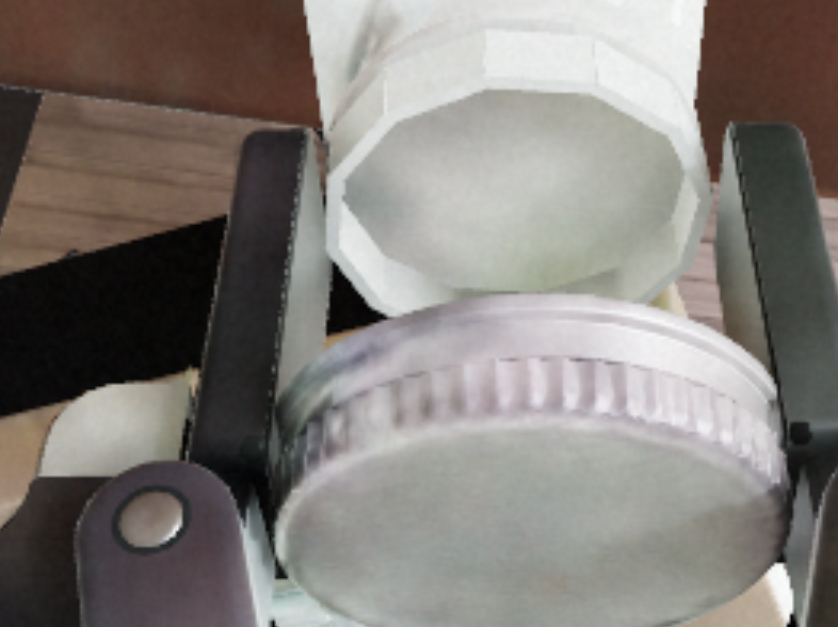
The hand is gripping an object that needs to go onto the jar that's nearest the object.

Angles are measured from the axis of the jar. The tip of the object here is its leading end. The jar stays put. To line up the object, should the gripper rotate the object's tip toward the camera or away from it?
Rotate the tip 4° away from the camera.

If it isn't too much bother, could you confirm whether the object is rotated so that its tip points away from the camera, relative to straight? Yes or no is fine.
No
